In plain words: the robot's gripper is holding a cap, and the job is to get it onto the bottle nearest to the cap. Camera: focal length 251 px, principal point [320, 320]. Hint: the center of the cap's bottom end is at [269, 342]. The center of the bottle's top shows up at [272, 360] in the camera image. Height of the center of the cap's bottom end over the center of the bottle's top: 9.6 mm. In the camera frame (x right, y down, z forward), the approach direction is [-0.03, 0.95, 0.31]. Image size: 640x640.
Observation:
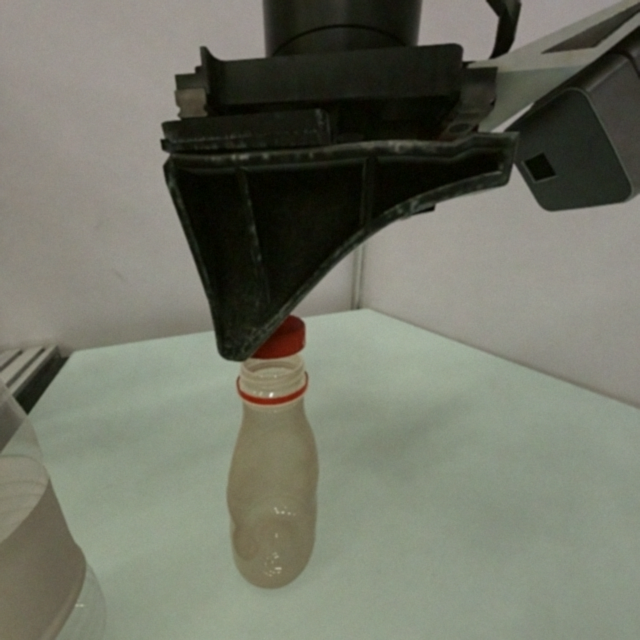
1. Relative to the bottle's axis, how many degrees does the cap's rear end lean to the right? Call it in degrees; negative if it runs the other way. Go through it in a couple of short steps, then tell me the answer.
Lower end at [269, 342]
10 mm back along its center line: [269, 325]
If it were straight, that would be at [269, 325]
The difference has a component of 0.3 px to the right
At about 1.89 px/mm, that's 0.3 / 1.89 = 0.2 mm
Its rear end leans asin(0.2 / 10) = 1° that way, so its lower end points to the left
So: +1
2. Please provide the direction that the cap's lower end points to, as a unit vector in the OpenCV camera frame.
[-0.05, 0.95, 0.32]
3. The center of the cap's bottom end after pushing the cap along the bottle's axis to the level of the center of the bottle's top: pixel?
[270, 358]
